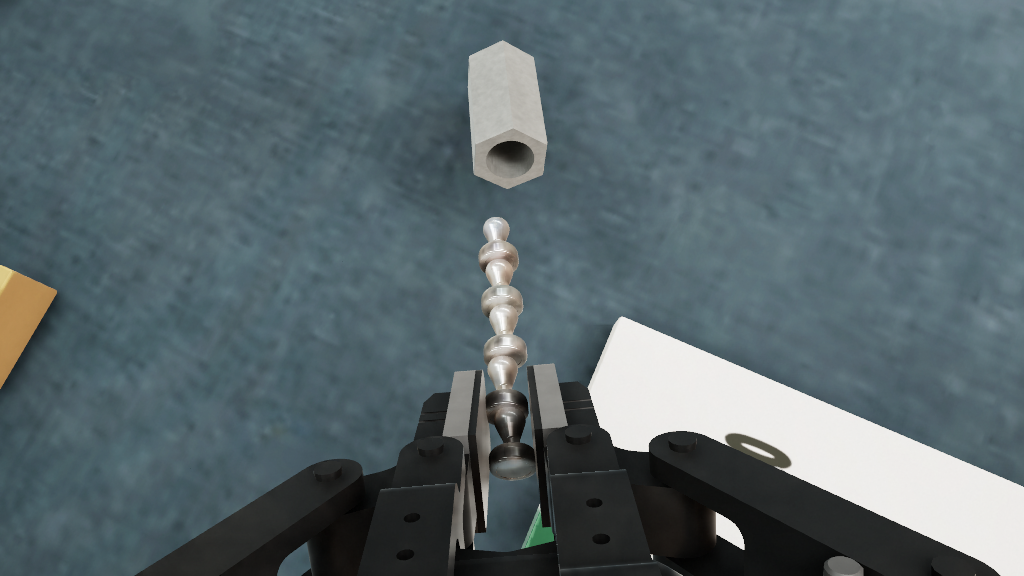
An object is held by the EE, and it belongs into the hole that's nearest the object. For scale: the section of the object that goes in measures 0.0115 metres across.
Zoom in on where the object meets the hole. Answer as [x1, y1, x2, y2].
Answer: [340, 120, 590, 370]
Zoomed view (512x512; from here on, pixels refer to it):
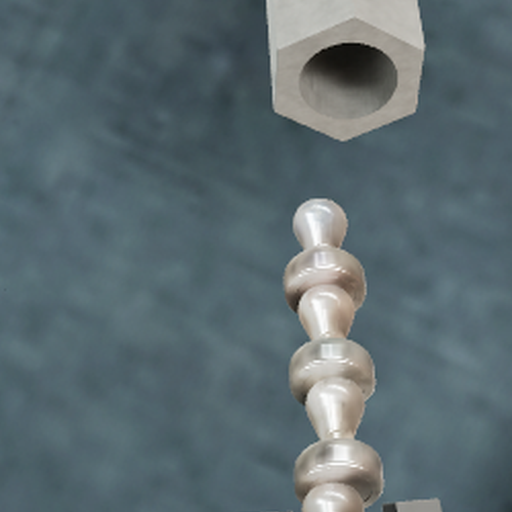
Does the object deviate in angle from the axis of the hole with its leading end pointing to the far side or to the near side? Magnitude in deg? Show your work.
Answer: If it were straight, the object would be seen about 47° from end-on
It's seen about 46° from end-on
Its rear end leans 47 - 46 = 1° to the near side, so its leading end points to the far side
=> Far side, 1°
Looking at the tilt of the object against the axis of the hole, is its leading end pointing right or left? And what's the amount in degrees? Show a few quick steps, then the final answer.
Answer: Leading end at (319, 211)
30 mm back along its center line: (330, 376)
If it were straight, that would be at (333, 377)
The difference has a component of 2.9 px left
At about 7.61 px/mm, that's 2.9 / 7.61 = 0.4 mm
Its rear end leans asin(0.4 / 30) = 1° that way, so its leading end points right
=> Right, 1°
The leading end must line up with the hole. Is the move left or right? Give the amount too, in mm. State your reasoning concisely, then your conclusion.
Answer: Leading end at (319, 211), hole at (348, 81)
Gap along the axis ≈ 26.5 mm
Pushed straight in, it lands at (308, 85)
Its miss has a component of 40.5 px left
Scale that way ≈ 6.51 px/mm
Offset = 40.5 / 6.51 = 6.2 mm
=> Right, 6.2 mm
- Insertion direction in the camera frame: [-0.08, -0.78, 0.62]
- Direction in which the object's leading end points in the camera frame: [-0.06, -0.78, 0.63]
